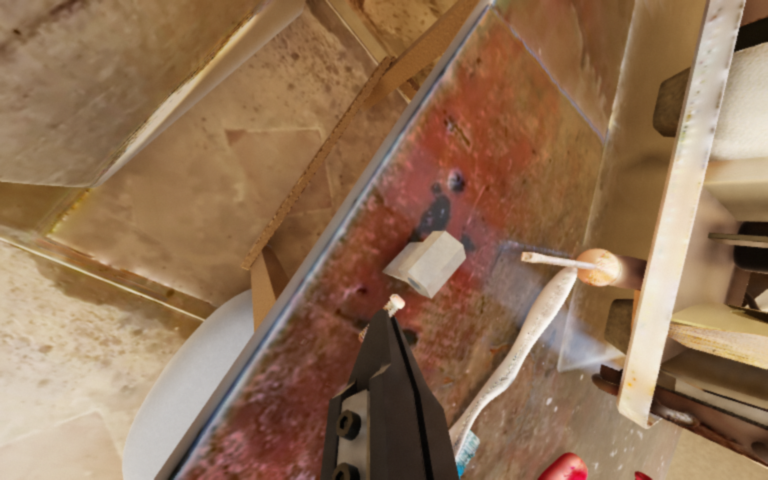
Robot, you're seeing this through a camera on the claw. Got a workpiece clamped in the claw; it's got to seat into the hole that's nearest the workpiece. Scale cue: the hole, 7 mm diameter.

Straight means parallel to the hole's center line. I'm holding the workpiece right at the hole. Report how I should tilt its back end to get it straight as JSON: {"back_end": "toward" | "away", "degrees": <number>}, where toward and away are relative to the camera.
{"back_end": "toward", "degrees": 16.4}
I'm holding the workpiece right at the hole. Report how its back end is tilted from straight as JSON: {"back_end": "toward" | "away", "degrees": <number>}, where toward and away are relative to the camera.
{"back_end": "away", "degrees": 16.4}
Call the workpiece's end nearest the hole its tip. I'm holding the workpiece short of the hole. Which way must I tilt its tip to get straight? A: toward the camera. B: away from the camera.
B
